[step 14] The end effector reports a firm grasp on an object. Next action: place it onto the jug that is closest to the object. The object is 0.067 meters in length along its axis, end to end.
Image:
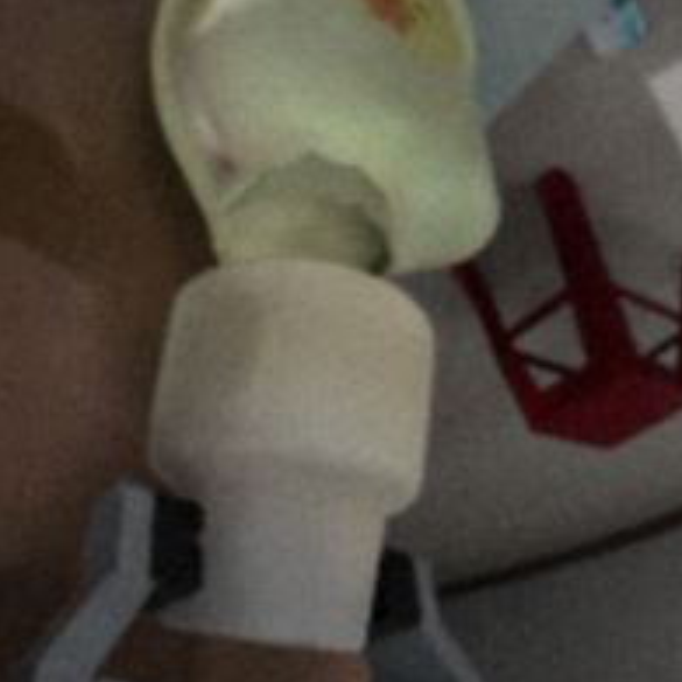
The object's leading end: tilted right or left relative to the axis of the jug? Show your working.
Leading end at (302, 329)
50 mm back along its center line: (271, 554)
If it were straight, that would be at (284, 550)
The difference has a component of 12.5 px left
At about 5.33 px/mm, that's 12.5 / 5.33 = 2.3 mm
Its back end leans asin(2.3 / 50) = 3° that way, so its leading end points right
So: right
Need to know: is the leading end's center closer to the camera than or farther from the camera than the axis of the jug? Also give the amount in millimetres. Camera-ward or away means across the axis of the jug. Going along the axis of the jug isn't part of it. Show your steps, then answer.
Leading end at (302, 329), jug at (305, 256)
Gap along the axis ≈ 37.7 mm
Pushed straight on, it lands at (311, 209)
Its miss has a component of 47.2 px closer to the camera
Scale that way ≈ 2.51 px/mm
Offset = 47.2 / 2.51 = 18.8 mm
So: closer, 18.8 mm
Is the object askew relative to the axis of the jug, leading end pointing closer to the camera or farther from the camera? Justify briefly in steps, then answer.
If it were straight, the object would be seen about 56° from end-on
It's seen about 62° from end-on
Its back end leans 62 - 56 = 6° farther from the camera, so its leading end points closer to the camera
So: closer
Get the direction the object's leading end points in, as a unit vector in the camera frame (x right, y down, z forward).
[0.14, -0.83, 0.55]
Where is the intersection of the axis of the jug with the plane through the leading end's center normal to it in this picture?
(296, 371)
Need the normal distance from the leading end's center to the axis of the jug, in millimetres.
18.8 mm
